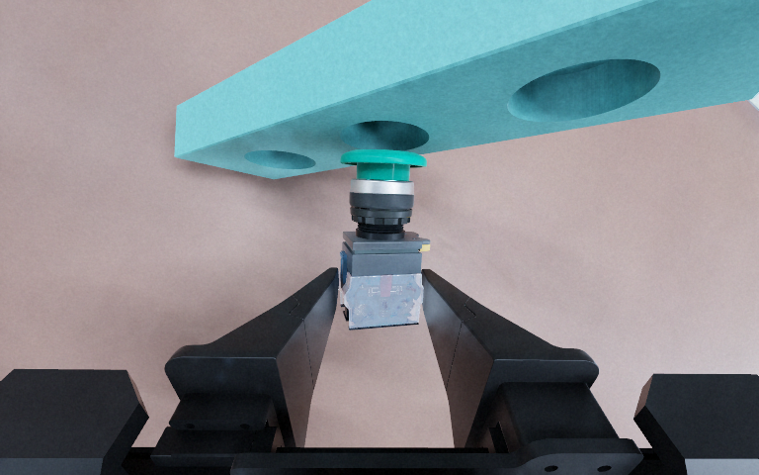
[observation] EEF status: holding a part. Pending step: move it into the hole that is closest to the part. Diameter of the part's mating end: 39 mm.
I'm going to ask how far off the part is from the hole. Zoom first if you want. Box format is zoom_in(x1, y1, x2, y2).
zoom_in(210, 0, 560, 350)
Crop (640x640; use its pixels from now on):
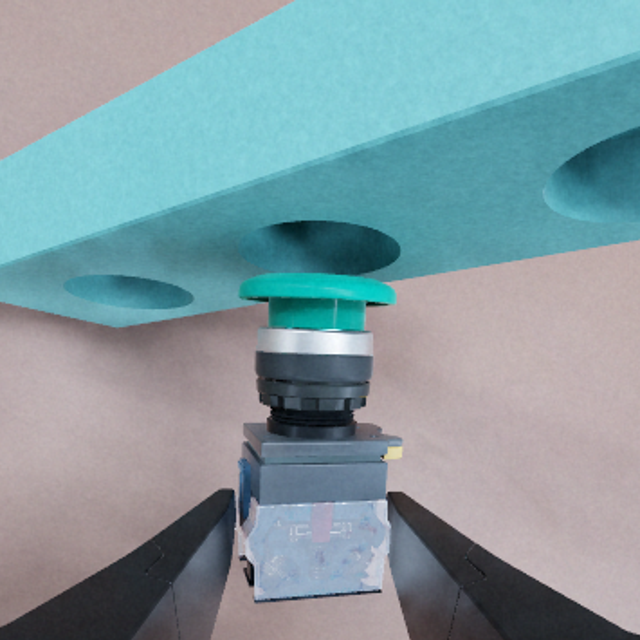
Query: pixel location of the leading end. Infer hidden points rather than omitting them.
(317, 276)
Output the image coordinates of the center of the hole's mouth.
(318, 252)
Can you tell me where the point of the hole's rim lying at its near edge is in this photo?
(319, 220)
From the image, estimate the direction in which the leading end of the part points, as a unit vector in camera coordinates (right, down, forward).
[0.04, -0.98, -0.17]
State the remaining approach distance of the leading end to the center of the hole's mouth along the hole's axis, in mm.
6.3 mm
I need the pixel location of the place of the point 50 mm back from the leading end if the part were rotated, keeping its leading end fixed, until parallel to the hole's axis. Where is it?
(312, 479)
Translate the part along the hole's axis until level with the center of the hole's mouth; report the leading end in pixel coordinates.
(318, 250)
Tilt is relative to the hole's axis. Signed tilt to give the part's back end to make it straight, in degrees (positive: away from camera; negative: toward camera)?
-12°
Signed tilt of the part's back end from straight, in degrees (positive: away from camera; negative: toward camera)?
+12°
